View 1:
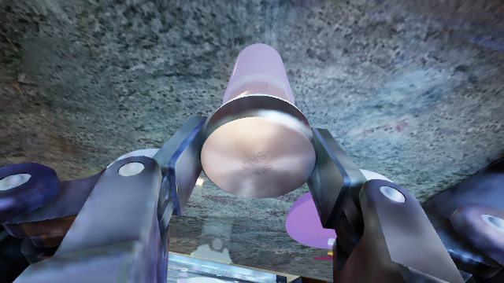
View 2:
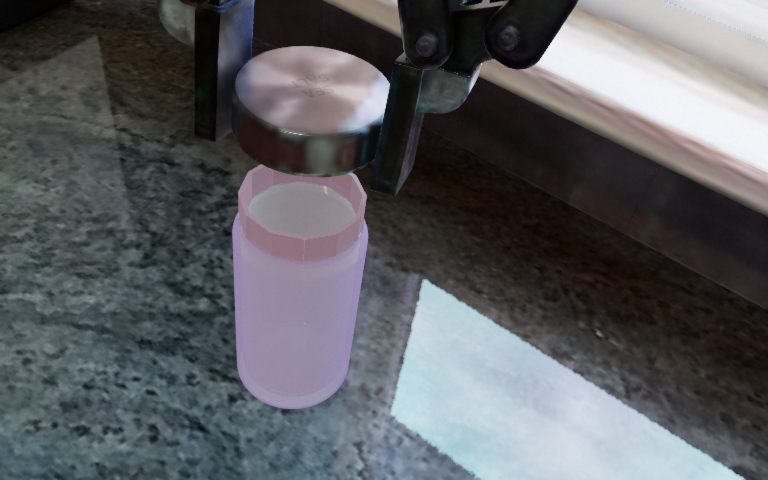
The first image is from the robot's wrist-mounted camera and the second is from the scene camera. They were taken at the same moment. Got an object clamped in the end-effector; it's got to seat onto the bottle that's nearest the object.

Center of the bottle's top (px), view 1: (258, 123)
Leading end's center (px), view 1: (257, 142)
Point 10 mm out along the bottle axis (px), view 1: (257, 134)
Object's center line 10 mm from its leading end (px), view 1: (257, 158)
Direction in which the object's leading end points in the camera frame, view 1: [0.03, -0.63, 0.78]
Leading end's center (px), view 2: (311, 128)
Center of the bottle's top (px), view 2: (303, 194)
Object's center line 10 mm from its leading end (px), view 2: (313, 98)
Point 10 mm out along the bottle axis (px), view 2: (305, 168)
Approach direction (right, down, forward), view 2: [-0.12, 0.70, 0.70]
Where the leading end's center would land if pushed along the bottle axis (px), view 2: (307, 184)
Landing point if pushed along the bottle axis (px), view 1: (258, 116)

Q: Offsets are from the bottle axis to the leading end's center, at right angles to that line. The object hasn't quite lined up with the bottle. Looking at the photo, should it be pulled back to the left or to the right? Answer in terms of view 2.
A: It should be pulled back to the left.

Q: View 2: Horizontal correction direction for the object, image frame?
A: left

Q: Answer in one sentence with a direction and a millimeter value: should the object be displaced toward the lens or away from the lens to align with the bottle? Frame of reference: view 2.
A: It should be displaced 4 mm toward the lens.

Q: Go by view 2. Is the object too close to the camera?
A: No.

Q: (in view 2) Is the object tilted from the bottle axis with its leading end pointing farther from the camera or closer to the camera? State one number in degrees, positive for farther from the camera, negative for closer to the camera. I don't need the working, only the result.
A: 0
